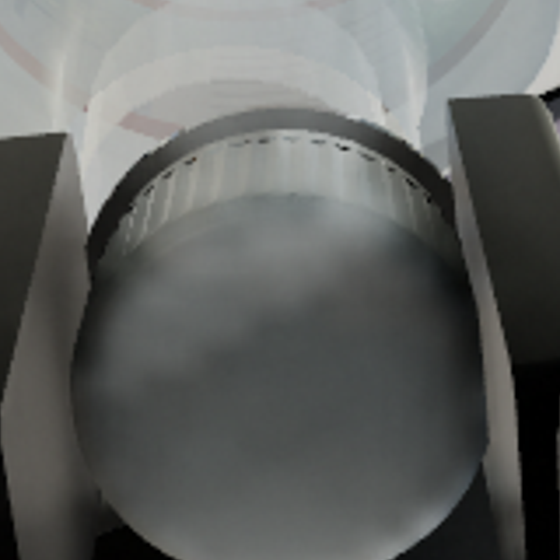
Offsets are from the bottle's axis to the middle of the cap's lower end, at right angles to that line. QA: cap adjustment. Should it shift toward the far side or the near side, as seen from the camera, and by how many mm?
Near side, 2 mm

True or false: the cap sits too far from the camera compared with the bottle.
True

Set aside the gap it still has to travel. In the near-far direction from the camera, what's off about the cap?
It's too far from the camera.

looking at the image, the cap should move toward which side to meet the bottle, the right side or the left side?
the left side

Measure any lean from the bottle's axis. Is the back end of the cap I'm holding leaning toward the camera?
Yes.

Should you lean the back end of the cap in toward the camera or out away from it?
away
